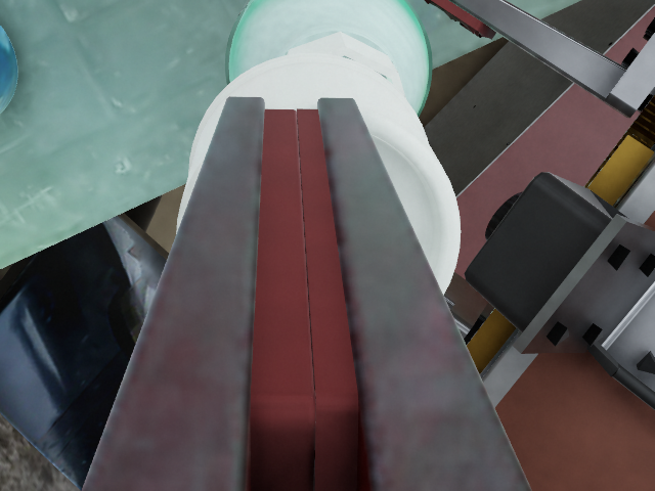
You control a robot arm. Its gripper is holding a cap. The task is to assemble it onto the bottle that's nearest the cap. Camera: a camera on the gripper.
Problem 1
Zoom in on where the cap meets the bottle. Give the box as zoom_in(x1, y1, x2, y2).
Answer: zoom_in(100, 0, 480, 380)
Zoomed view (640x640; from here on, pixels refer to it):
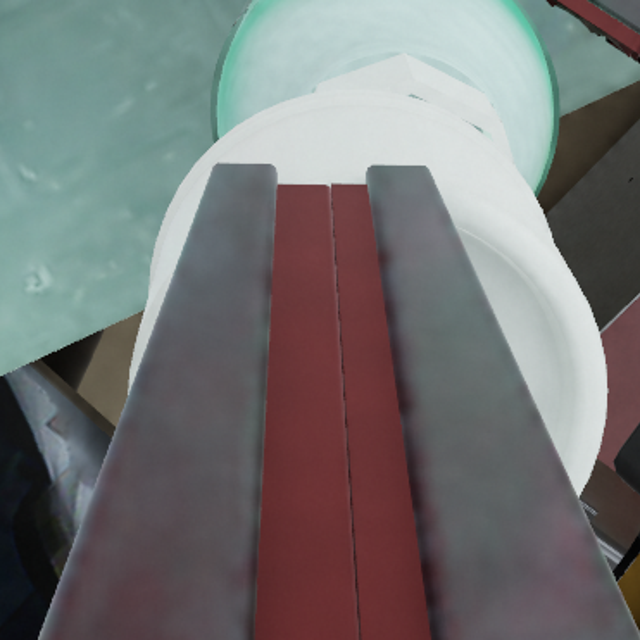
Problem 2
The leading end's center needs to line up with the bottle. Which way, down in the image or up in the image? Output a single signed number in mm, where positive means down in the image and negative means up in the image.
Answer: 1.9
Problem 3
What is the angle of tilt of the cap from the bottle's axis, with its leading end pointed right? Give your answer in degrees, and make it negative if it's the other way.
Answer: -1
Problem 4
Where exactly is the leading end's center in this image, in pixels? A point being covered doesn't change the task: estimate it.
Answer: (354, 287)
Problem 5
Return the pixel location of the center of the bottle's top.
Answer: (403, 207)
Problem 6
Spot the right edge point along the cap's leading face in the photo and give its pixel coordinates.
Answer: (550, 284)
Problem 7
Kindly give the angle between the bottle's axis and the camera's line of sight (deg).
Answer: 15°
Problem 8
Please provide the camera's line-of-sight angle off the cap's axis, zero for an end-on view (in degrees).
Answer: 17°
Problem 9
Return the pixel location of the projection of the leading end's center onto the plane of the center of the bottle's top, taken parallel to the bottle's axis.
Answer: (348, 189)
